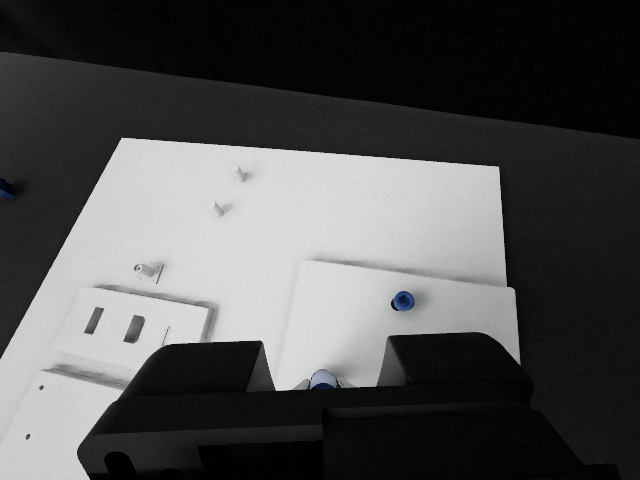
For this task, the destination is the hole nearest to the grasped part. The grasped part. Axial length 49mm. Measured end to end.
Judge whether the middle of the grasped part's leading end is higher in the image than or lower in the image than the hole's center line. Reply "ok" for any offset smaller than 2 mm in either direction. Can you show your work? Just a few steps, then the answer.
Leading end at [323, 383], hole at [322, 383]
Gap along the axis ≈ 1.2 mm
Pushed straight in, it lands at [323, 383]
Its miss has a component of 0.2 px up in the image
Scale that way ≈ 1.73 px/mm
Offset = 0.2 / 1.73 = 0.1 mm
Final answer: ok

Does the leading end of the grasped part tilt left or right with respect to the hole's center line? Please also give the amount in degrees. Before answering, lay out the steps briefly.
Leading end at [323, 383]
10 mm back along its center line: [323, 386]
If it were straight, that would be at [321, 385]
The difference has a component of 1.6 px right
At about 1.63 px/mm, that's 1.6 / 1.63 = 1.0 mm
Its rear end leans asin(1.0 / 10) = 6° that way, so its leading end points left
Final answer: left, 6 degrees
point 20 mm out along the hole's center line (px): [319, 387]
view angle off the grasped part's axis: 9 degrees
